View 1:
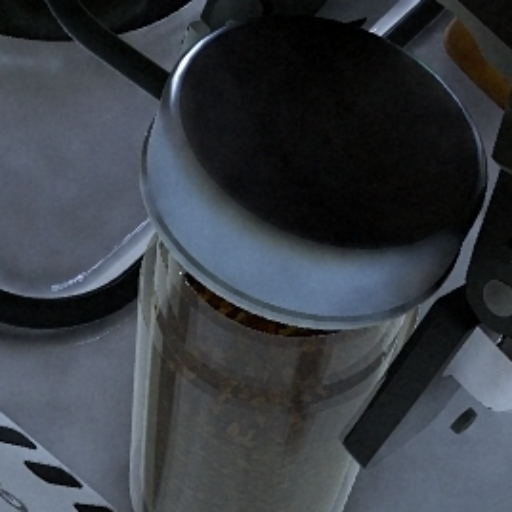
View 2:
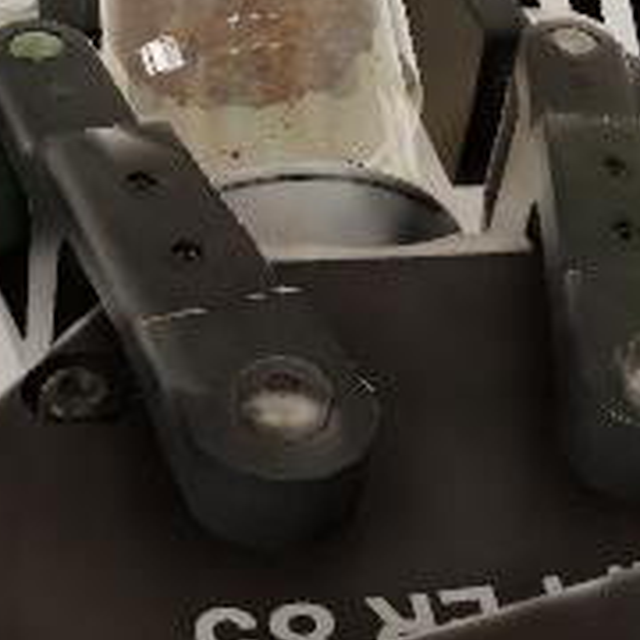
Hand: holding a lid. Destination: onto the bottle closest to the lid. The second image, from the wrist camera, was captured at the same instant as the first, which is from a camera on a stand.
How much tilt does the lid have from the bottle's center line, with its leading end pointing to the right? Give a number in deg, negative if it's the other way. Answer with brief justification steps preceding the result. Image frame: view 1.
Leading end at [305, 191]
10 mm back along its center line: [325, 144]
If it were straight, that would be at [315, 148]
The difference has a component of 9.7 px to the right
At about 7.55 px/mm, that's 9.7 / 7.55 = 1.3 mm
Its tail end leans asin(1.3 / 10) = 7° that way, so its leading end points to the left
Answer: -7

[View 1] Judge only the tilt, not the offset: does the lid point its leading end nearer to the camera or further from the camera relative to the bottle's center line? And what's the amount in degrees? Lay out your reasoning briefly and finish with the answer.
If it were straight, the lid would be seen about 36° from end-on
It's seen about 43° from end-on
Its tail end leans 43 - 36 = 7° further from the camera, so its leading end points nearer to the camera
Answer: nearer, 7°

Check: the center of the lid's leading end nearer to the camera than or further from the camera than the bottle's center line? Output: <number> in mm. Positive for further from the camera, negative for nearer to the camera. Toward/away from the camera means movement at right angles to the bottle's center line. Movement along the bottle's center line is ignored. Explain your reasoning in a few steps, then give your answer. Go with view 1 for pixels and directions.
View 1: leading end at [305, 191], bottle at [294, 226]
View 2: leading end at [273, 297], bottle at [263, 229]
Let g be the gap along the axis, d the offset away from view 1's camera, and s the offset to the right in view 1
s ≈ 0.4 mm
In view 1 it looks 5.1 mm out along the axis: 0.56 g + 0.83 d = 5.1
In view 2 it looks 8.2 mm out along the axis: 0.85 g - 0.47 d - 0.24 s = 8.2
Solving: g = 9.6 mm, d = -0.3 mm
Answer: -0.3

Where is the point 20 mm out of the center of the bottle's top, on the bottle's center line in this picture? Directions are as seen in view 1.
[313, 143]

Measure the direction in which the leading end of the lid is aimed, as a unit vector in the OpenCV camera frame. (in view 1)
[-0.33, 0.69, 0.65]

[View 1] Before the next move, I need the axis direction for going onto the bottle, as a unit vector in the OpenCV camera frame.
[-0.20, 0.64, 0.75]

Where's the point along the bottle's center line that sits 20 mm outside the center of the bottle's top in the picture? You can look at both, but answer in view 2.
[276, 377]

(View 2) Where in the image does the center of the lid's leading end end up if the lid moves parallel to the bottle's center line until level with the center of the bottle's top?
[267, 229]

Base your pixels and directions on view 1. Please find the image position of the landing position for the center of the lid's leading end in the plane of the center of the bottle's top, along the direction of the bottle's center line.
[296, 229]
